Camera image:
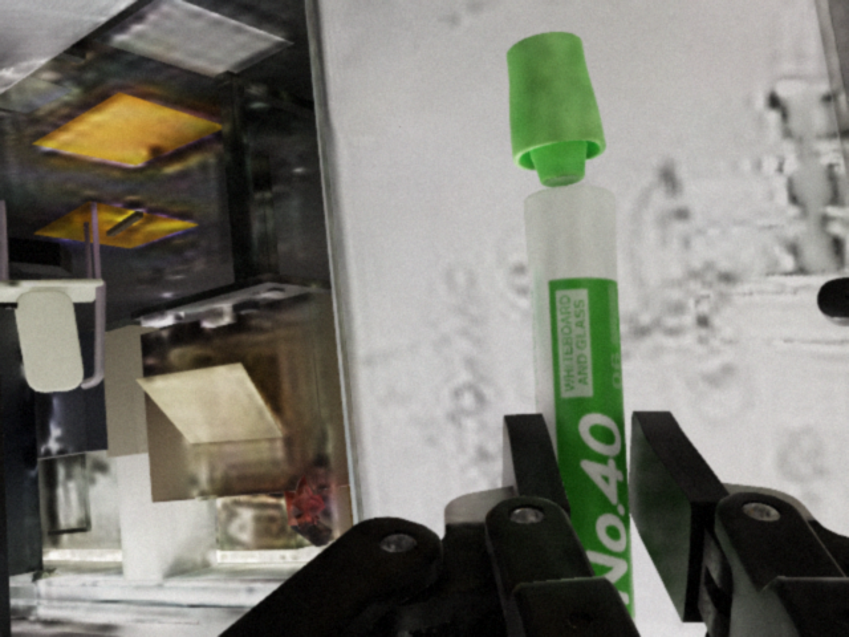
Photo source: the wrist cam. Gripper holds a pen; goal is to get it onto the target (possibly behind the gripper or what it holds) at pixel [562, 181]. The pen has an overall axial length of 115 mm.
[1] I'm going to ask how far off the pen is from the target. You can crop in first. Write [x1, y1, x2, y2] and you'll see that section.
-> [420, 120, 670, 370]
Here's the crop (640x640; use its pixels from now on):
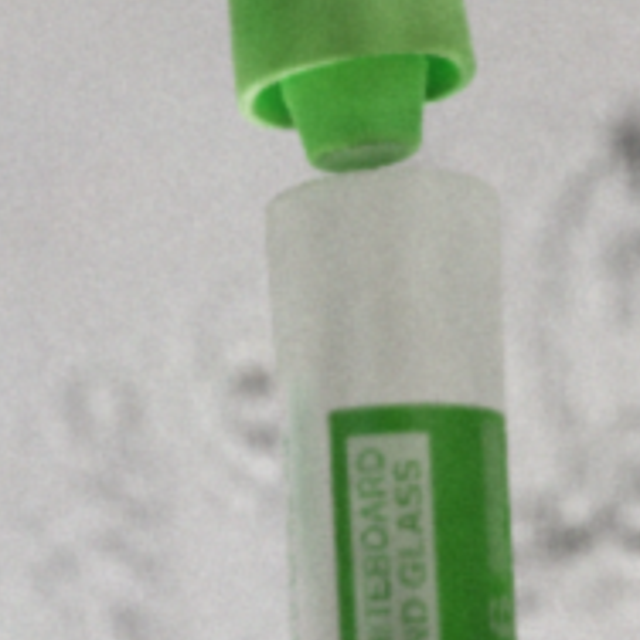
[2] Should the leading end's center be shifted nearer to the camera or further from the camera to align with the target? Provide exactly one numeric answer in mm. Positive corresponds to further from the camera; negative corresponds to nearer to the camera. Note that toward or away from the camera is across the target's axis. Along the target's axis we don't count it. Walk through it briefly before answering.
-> Leading end at x=380, y=199, target at x=365, y=158
Gap along the axis ≈ 2.8 mm
Pushed straight on, it lands at x=375, y=165
Its miss has a component of 9.1 px further from the camera
Scale that way ≈ 3.39 px/mm
Offset = 9.1 / 3.39 = 2.7 mm
So: -2.7
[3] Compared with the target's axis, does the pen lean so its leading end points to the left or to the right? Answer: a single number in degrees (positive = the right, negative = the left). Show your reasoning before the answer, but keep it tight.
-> Leading end at x=380, y=199
30 mm back along its center line: x=399, y=574
If it were straight, that would be at x=432, y=572
The difference has a component of 33.1 px to the left
At about 13.17 px/mm, that's 33.1 / 13.17 = 2.5 mm
Its tail end leans asin(2.5 / 30) = 5° that way, so its leading end points to the right
So: 5
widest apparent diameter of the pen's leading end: 236 px
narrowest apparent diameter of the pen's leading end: 65 px
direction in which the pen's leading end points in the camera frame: [-0.02, -0.99, 0.15]
